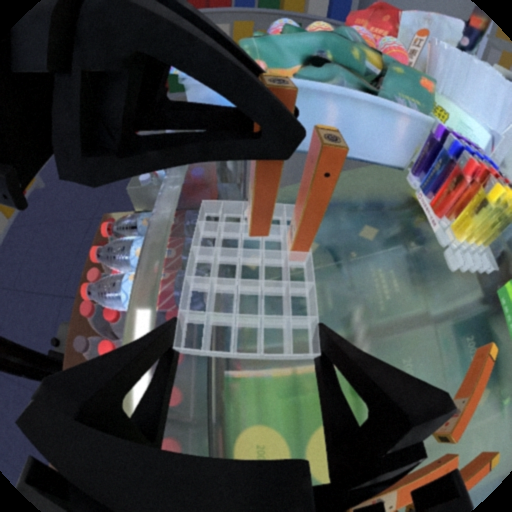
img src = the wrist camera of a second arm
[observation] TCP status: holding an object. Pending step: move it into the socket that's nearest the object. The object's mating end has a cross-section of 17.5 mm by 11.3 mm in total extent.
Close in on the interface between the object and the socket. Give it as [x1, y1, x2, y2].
[210, 130, 340, 260]
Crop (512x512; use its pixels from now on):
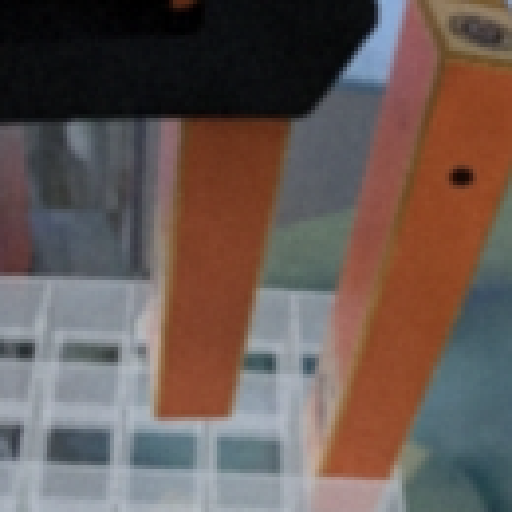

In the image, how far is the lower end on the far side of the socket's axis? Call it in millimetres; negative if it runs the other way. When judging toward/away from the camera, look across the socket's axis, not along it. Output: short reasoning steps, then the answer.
Lower end at x=187, y=374, socket at x=166, y=417
Gap along the axis ≈ 7.1 mm
Pushed straight in, it lands at x=184, y=404
Its miss has a component of 14.4 px to the far side
Scale that way ≈ 5.18 px/mm
Offset = 14.4 / 5.18 = 2.8 mm
=> 2.8

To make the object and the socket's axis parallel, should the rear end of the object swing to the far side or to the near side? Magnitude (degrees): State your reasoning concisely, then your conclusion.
If it were straight, the object would be seen about 41° from end-on
It's seen about 40° from end-on
Its rear end leans 41 - 40 = 1° to the near side, so its lower end points to the far side
=> 1° to the far side

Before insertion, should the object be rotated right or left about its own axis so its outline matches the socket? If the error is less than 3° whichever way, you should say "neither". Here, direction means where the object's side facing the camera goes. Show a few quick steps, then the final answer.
Across its lower end, its midline runs from x=148, y=374 to x=225, y=373
Matched to the socket, that would run from x=148, y=371 to x=225, y=377
So it's rolled about 7° right
=> left

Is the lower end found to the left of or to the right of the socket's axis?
right

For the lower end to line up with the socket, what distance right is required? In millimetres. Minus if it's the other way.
-2.5

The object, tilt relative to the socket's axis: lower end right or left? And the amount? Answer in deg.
1° left

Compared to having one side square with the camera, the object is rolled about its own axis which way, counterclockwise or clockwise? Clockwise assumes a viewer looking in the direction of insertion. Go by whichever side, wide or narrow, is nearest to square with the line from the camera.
counterclockwise
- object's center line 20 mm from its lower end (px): x=200, y=275
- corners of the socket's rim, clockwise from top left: x=126, y=368, x=210, y=373, x=208, y=470, x=118, y=465
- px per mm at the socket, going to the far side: 5.2
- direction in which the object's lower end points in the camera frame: [-0.08, 0.53, 0.84]
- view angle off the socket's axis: 38°
